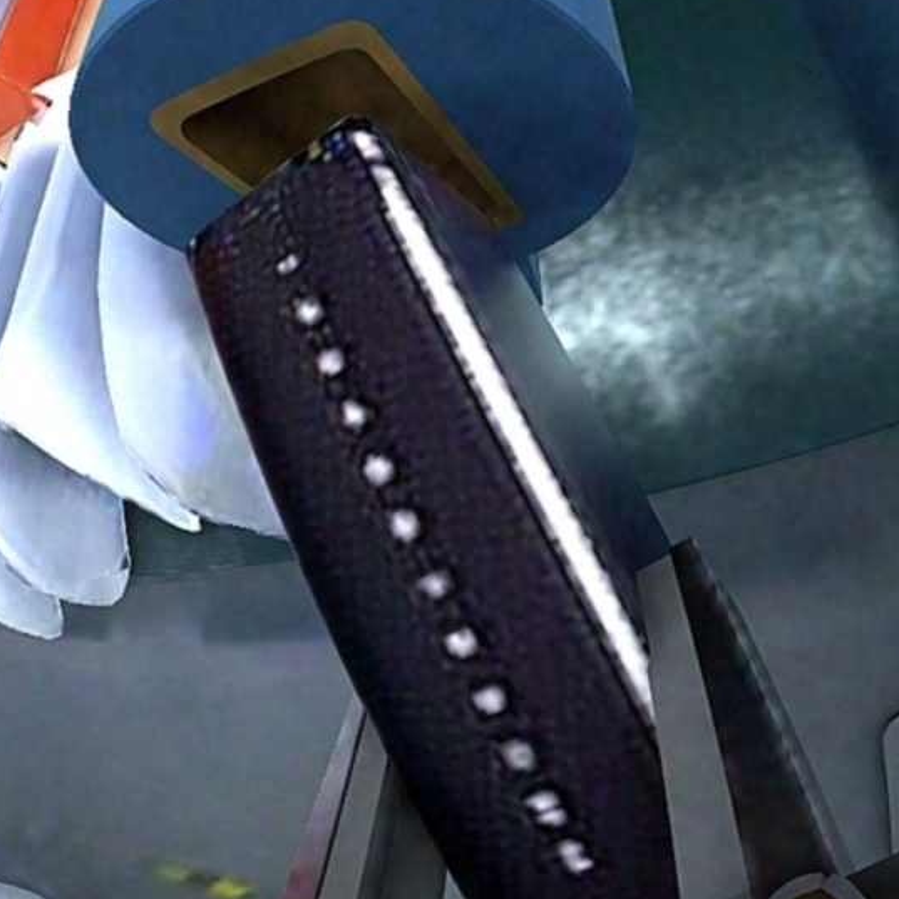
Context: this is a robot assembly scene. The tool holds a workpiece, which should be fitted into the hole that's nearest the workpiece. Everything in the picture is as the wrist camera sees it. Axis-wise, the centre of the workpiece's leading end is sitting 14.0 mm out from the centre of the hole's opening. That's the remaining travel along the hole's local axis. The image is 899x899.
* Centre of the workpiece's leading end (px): (350, 230)
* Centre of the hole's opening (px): (350, 172)
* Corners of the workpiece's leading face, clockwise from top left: (172, 247), (352, 104), (489, 218), (350, 312)
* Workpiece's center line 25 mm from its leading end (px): (394, 321)
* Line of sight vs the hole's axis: 57°
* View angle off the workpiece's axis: 60°
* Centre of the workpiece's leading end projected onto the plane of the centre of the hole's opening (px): (352, 178)
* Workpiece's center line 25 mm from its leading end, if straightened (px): (347, 332)
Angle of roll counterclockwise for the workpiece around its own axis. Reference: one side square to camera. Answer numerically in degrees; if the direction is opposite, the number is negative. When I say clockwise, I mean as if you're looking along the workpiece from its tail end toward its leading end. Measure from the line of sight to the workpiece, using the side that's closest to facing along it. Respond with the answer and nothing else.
20
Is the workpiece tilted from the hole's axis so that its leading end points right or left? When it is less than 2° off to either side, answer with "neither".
Left
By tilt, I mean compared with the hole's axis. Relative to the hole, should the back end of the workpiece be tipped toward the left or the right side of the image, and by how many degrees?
Toward the left side, 23 degrees
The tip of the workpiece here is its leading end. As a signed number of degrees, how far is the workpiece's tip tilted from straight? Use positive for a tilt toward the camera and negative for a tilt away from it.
-4°
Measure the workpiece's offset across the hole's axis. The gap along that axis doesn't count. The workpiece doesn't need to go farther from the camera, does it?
No, it doesn't.
